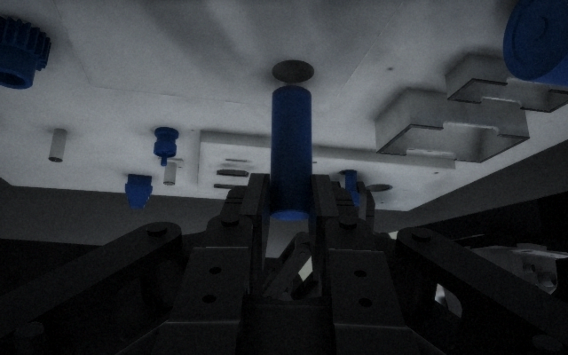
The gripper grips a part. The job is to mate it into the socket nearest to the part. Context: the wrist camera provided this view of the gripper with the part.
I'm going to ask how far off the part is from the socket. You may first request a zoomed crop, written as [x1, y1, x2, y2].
[170, 30, 370, 230]
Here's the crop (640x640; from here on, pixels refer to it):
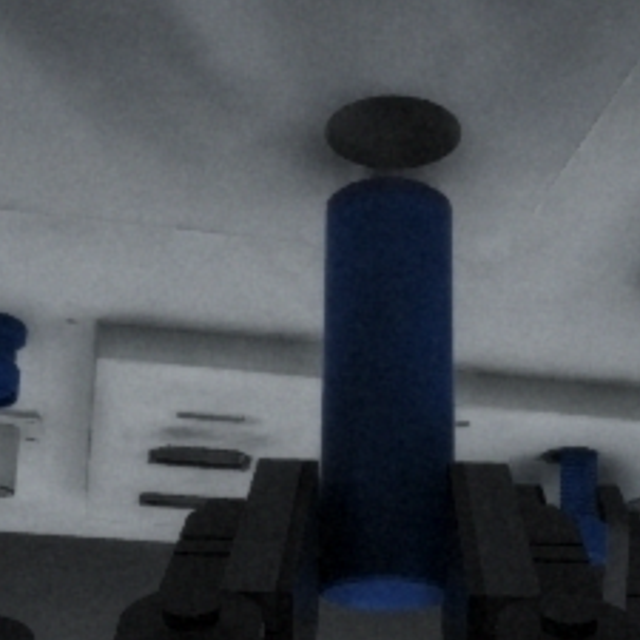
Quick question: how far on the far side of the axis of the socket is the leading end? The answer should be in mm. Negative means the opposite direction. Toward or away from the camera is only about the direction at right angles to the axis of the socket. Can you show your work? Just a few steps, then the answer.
Leading end at (388,207), socket at (393,135)
Gap along the axis ≈ 6.8 mm
Pushed straight in, it lands at (389,159)
Its miss has a component of 24.5 px to the far side
Scale that way ≈ 4.2 px/mm
Offset = 24.5 / 4.2 = 5.8 mm
Final answer: 5.8
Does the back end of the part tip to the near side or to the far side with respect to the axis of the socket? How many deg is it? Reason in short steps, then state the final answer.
Leading end at (388,207)
50 mm back along its center line: (384,593)
If it were straight, that would be at (386,594)
The difference has a component of 0.2 px to the near side
At about 1.87 px/mm, that's 0.2 / 1.87 = 0.1 mm
Its back end leans asin(0.1 / 50) = 0° that way
Final answer: 0°
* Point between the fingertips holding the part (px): (381,563)
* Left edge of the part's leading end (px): (325,206)
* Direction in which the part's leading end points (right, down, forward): [0.02, -0.95, 0.30]
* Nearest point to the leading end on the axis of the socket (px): (393,183)
